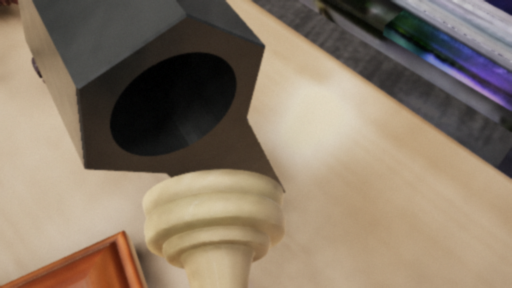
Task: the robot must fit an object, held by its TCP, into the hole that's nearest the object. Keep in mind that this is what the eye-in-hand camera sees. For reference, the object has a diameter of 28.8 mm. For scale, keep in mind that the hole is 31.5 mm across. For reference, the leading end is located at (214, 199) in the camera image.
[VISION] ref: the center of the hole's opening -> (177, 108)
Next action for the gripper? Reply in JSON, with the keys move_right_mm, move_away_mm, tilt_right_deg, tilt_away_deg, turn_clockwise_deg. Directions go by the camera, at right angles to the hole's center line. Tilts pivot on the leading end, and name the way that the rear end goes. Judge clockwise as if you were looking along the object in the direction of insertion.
{"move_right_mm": 3.8, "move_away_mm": -1.5, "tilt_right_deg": 25, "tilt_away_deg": 0, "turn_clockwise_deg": 0}
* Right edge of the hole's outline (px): (234, 73)
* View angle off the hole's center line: 51 degrees
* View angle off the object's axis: 67 degrees
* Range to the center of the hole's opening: 11.0 cm
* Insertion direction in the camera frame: [-0.51, -0.70, 0.49]
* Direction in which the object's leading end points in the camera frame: [-0.11, -0.86, 0.49]
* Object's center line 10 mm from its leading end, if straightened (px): (238, 237)
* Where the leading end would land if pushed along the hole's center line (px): (165, 120)
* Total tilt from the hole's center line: 25 degrees
